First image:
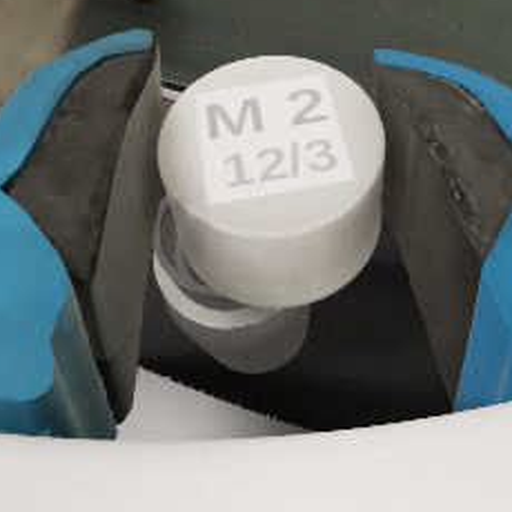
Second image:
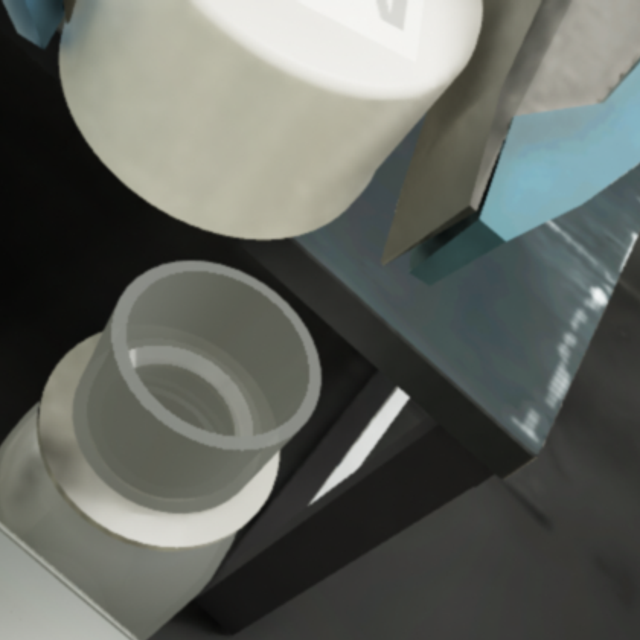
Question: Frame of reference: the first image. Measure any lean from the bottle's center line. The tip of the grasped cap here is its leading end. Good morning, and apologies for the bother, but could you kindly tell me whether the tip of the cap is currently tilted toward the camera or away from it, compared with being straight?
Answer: Toward
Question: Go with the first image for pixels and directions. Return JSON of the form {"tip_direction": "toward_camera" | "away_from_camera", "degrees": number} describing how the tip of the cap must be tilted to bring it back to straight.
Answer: {"tip_direction": "away_from_camera", "degrees": 13}
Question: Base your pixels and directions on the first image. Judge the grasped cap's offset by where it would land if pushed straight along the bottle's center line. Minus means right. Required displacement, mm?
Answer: 14.4 mm
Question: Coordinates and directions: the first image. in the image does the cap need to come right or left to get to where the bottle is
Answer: left
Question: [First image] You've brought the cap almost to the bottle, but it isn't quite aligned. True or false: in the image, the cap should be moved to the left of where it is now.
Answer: True
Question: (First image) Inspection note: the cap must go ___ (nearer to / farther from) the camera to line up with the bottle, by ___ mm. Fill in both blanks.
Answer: Farther from, 11.5 mm
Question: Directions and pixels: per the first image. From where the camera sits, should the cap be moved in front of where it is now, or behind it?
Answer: behind
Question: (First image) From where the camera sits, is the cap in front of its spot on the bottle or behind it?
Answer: in front
